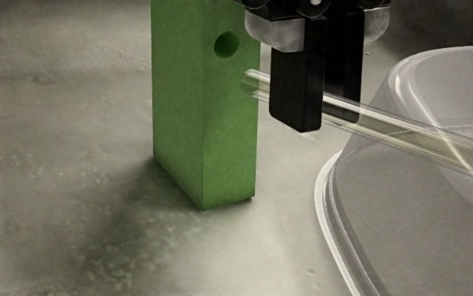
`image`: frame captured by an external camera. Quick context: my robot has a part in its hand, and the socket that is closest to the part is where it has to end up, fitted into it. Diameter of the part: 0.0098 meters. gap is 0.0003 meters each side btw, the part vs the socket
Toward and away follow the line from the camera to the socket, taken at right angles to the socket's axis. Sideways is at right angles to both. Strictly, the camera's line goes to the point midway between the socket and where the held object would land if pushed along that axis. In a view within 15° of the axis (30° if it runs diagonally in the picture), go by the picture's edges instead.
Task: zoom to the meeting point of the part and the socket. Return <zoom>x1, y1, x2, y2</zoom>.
<zoom>190, 0, 300, 110</zoom>
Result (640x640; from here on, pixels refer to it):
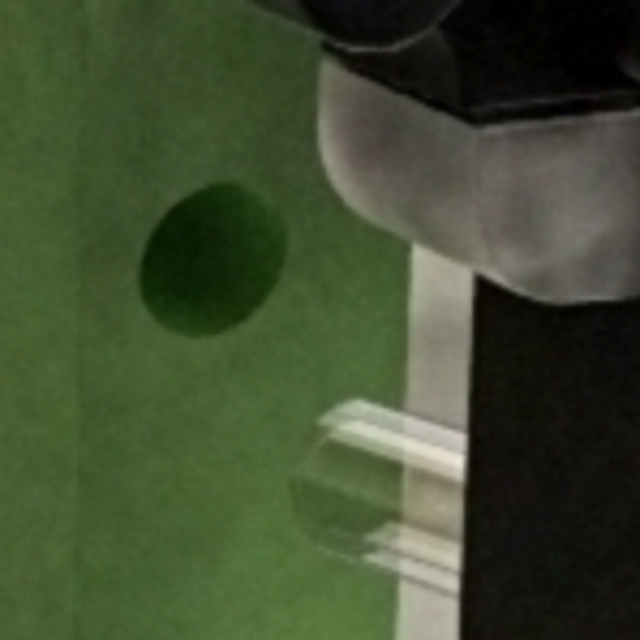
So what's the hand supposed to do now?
Swing the part's rear end 11.4° toward the bottom of the picture and 10.5° to the far side, pivoting on its leading end. Shift the part 5 mm toward the top of the picture and 7 mm to the near side. Then slide it straight in.
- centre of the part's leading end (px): (357, 478)
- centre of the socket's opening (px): (213, 260)
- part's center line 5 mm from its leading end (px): (399, 492)
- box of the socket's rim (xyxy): [139, 182, 287, 338]
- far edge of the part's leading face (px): (412, 520)
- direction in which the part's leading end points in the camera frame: [-0.49, -0.22, 0.84]
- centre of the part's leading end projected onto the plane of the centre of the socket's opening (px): (236, 375)
